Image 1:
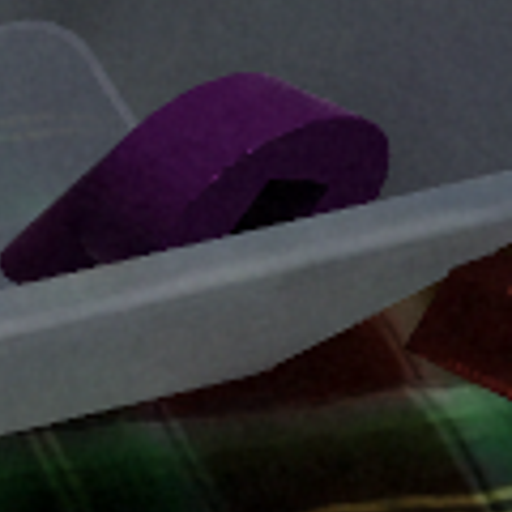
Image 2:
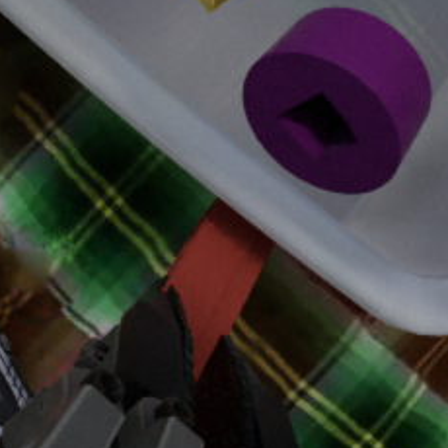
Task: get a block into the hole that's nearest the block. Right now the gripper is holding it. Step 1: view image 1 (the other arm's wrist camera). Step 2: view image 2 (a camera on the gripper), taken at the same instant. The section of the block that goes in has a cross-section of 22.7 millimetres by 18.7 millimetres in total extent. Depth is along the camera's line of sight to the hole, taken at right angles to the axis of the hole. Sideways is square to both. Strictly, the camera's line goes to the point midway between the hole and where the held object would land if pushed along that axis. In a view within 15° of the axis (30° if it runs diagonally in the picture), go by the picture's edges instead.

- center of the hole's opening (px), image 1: (270, 223)
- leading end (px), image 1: (460, 297)
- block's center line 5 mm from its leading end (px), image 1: (483, 307)
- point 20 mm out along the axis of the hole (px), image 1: (333, 259)
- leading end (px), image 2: (239, 224)
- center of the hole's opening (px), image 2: (317, 128)
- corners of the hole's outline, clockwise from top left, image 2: (275, 116), (321, 92), (361, 140), (313, 160)
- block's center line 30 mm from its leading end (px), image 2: (188, 314)
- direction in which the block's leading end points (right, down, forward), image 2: [0.40, -0.63, 0.66]
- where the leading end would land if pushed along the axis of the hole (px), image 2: (325, 114)
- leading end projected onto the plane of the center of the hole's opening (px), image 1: (279, 198)
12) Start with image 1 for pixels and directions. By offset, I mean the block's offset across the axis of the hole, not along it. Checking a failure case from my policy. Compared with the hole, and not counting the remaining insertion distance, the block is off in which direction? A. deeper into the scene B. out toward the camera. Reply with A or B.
B
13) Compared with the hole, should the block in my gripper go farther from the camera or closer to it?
It should go farther from the camera.
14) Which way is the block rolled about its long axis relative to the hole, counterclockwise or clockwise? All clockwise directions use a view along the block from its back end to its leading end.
counterclockwise
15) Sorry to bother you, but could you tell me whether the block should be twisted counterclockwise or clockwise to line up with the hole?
Clockwise
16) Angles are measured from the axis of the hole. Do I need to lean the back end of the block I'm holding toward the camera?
Yes.
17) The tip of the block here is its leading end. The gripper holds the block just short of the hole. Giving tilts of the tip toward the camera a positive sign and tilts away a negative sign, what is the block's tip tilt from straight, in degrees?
+6°
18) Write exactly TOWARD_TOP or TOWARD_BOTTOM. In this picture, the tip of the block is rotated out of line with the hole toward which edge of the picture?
TOWARD_BOTTOM
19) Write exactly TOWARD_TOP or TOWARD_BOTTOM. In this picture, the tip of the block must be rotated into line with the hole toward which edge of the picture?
TOWARD_TOP
